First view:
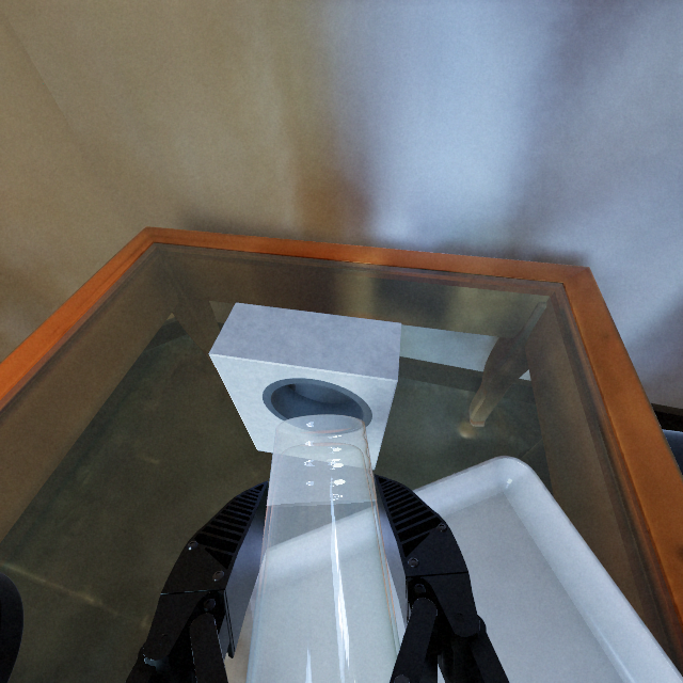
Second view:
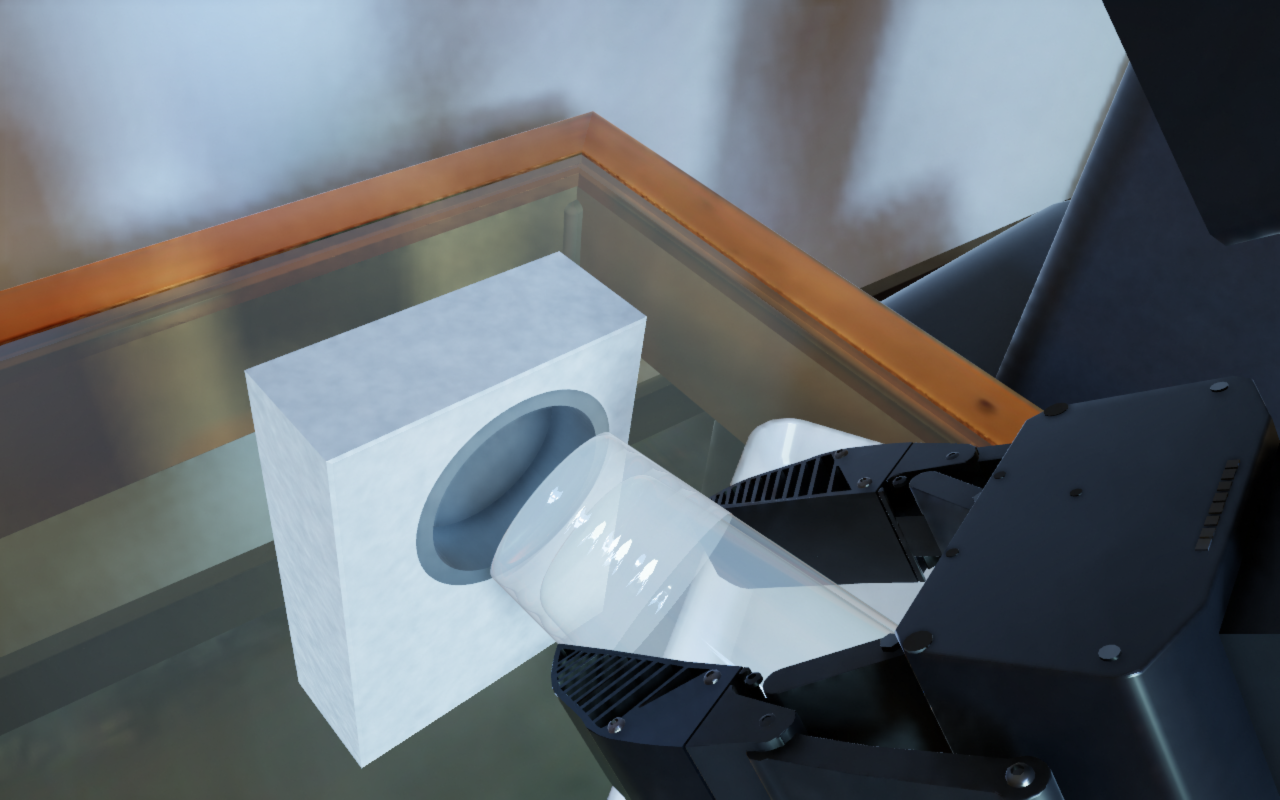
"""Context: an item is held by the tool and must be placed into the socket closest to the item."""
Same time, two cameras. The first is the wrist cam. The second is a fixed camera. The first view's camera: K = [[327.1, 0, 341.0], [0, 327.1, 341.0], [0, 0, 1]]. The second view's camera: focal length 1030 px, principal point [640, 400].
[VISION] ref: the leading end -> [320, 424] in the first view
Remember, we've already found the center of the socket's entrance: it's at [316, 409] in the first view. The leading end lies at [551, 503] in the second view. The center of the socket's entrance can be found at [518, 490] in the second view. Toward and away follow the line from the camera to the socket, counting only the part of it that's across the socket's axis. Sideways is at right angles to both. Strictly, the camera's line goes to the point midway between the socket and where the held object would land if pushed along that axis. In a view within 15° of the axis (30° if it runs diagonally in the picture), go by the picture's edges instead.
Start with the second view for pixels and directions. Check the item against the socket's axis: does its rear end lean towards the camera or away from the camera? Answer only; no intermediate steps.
away
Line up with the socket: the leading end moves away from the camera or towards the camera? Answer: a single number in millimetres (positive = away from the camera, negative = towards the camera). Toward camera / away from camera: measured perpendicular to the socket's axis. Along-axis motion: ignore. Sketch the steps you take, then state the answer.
The second view: leading end at [551, 503], socket at [518, 490]
The first view: leading end at [320, 424], socket at [316, 409]
Let g be the gap along the axis, d the offset away from the second view's camera, and s the offset downward in the second view
s ≈ -3.4 mm
In the second view it looks 8.7 mm out along the axis: 0.85 g + 0.53 d = 8.7
In the first view it looks 4.2 mm across the axis (right is positive): 0.65 d - 0.76 s = 4.2
Solving: g = 8.7 mm, d = 2.5 mm
=> -2.5
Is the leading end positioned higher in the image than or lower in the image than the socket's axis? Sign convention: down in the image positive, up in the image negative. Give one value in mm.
-3.4
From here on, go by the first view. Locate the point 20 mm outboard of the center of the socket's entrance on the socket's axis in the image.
[308, 442]
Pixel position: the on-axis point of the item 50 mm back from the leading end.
[323, 527]
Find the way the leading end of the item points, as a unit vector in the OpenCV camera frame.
[-0.05, -0.88, 0.46]
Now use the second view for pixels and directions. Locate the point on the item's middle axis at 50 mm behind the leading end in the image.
[698, 625]
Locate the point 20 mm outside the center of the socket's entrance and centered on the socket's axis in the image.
[566, 535]
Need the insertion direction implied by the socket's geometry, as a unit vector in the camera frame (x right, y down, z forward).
[-0.67, -0.54, 0.51]
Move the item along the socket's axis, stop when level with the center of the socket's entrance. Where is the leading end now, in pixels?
[531, 484]
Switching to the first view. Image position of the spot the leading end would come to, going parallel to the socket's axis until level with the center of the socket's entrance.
[323, 410]
